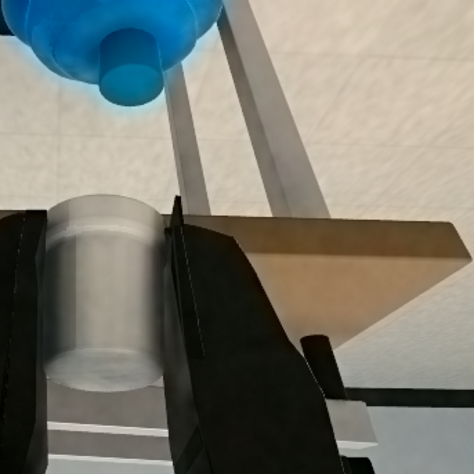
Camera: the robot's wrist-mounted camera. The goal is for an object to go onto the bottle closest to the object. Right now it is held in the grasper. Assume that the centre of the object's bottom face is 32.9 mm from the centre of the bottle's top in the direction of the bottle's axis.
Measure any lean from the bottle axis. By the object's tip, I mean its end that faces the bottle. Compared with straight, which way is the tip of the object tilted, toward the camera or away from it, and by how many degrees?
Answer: Away from the camera, 6°
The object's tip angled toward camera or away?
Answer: away
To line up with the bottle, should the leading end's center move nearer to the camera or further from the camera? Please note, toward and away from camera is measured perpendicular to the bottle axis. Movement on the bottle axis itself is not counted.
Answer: nearer
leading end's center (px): (102, 230)
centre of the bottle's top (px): (131, 87)
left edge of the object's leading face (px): (38, 231)
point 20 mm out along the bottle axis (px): (137, 161)
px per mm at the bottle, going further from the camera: 2.8
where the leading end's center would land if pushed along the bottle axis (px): (99, 98)
